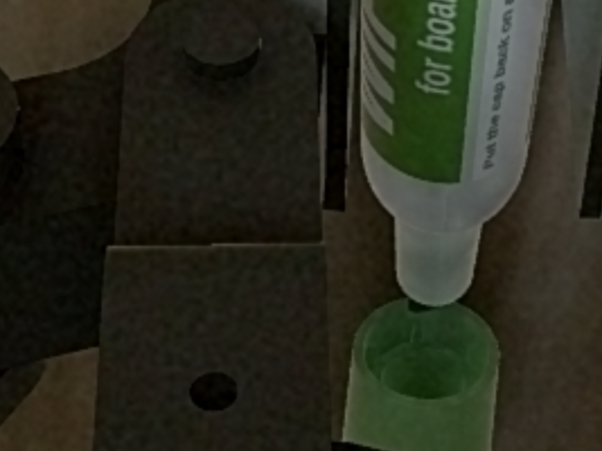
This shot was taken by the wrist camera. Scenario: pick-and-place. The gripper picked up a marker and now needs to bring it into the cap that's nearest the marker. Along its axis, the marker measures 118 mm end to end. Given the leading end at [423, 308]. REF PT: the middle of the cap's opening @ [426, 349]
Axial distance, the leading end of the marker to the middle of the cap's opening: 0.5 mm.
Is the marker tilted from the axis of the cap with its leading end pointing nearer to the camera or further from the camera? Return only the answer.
further
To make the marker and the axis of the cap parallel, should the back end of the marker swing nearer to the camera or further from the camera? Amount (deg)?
further, 12°
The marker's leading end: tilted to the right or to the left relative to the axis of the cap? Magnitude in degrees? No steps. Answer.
right, 1°
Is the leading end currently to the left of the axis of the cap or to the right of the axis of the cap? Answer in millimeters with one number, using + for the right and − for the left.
-0.8
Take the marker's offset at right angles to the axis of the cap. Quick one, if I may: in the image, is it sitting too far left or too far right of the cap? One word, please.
left
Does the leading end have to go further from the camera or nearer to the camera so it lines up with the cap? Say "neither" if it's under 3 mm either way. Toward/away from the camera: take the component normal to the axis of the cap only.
nearer
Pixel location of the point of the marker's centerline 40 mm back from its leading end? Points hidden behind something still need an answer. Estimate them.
[439, 89]
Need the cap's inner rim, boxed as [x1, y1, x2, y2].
[363, 302, 489, 399]
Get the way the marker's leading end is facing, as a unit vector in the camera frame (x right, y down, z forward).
[-0.08, 0.59, 0.80]
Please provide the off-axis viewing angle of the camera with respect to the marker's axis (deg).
30°
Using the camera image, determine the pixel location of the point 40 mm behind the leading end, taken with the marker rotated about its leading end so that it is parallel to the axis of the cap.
[451, 27]
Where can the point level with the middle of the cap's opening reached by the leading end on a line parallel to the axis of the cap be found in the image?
[423, 311]
